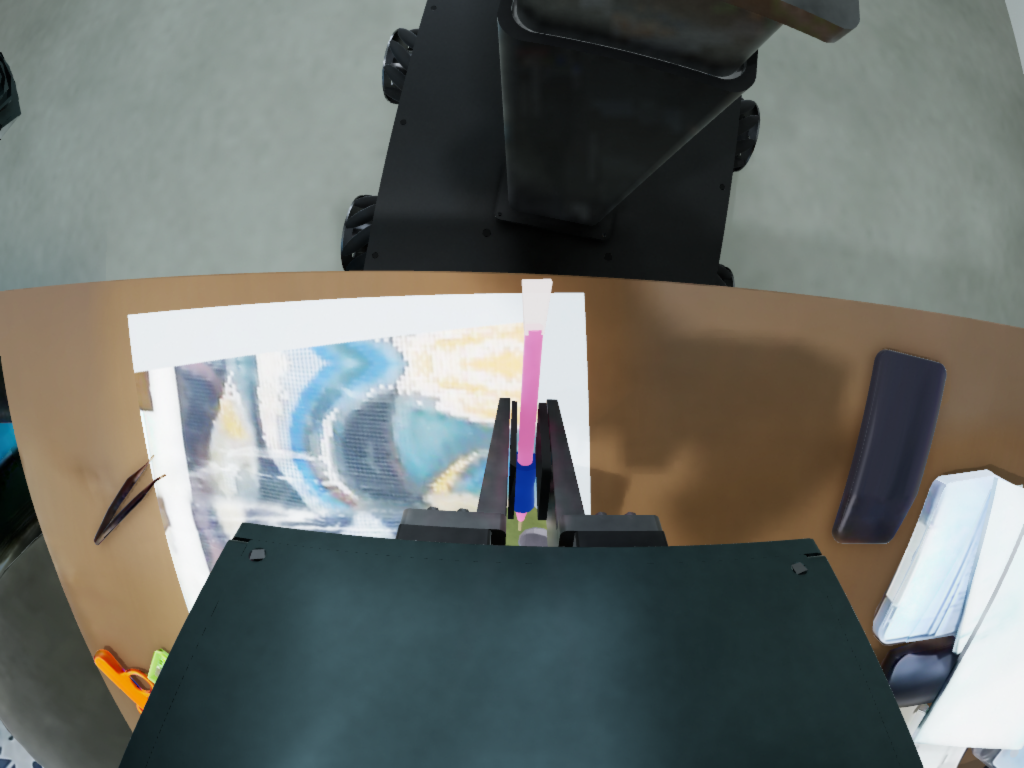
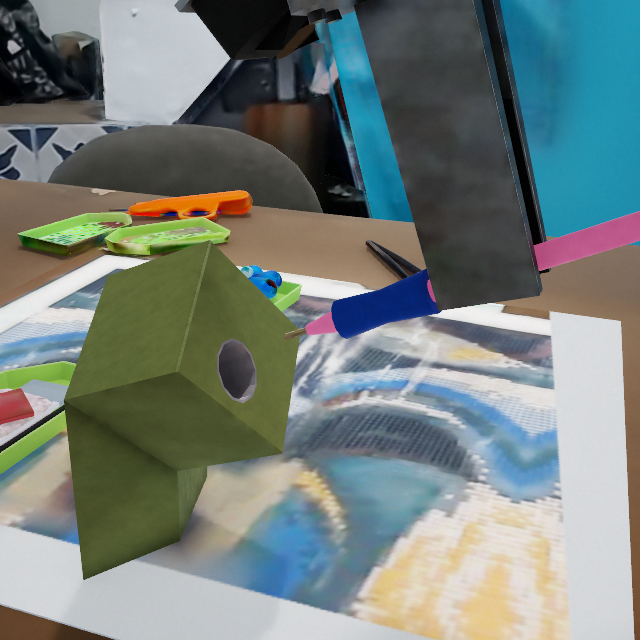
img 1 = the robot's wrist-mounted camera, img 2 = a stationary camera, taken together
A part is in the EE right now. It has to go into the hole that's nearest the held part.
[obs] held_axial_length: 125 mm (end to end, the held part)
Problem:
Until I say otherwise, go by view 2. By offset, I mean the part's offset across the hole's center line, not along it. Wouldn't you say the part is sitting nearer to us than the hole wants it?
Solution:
No
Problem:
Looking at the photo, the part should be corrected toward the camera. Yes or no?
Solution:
Yes
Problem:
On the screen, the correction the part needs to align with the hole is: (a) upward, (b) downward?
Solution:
(b) downward
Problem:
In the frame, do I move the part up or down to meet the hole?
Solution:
down
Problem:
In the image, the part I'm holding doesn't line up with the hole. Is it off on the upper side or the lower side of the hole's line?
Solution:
upper
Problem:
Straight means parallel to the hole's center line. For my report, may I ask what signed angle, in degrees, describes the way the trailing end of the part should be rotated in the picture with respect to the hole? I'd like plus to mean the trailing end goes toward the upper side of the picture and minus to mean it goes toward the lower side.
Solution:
-3°
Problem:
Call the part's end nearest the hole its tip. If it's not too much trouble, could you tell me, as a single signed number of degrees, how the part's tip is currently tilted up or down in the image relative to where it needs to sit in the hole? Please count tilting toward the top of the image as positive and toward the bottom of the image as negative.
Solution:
-3°
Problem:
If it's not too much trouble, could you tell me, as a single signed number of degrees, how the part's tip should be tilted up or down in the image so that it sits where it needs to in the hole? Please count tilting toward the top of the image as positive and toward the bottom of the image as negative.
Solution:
+3°
